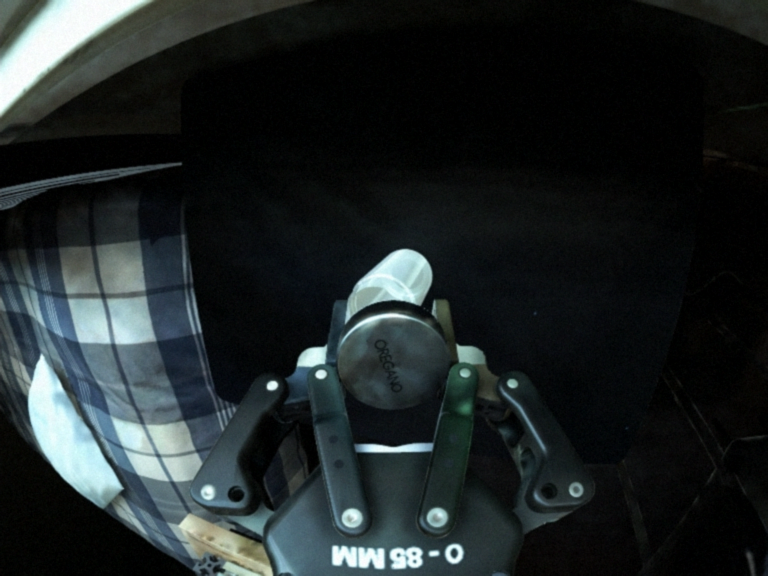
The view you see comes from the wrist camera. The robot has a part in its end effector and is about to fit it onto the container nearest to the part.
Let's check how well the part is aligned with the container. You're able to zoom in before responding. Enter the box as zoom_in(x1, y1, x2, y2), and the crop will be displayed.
zoom_in(320, 200, 560, 440)
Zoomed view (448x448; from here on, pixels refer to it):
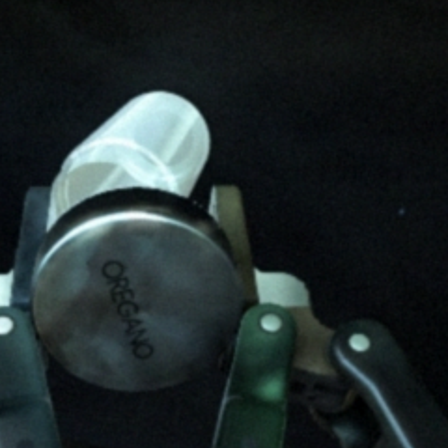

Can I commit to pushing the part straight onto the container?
Not yet. Tilt the part's tail end 15° left and 2° up in the image, pivoting on its leading end. Shift the part 25.6 mm left and 13.5 mm down in the image. Then guide it straight on.

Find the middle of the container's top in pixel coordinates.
[105, 212]

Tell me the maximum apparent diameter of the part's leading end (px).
200

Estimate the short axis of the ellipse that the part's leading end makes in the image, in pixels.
170

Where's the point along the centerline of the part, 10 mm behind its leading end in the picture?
[136, 301]

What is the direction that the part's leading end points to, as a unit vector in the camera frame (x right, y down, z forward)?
[0.00, -0.37, 0.93]

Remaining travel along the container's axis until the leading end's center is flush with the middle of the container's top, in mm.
63.1 mm

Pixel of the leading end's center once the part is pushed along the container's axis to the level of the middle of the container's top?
[185, 180]
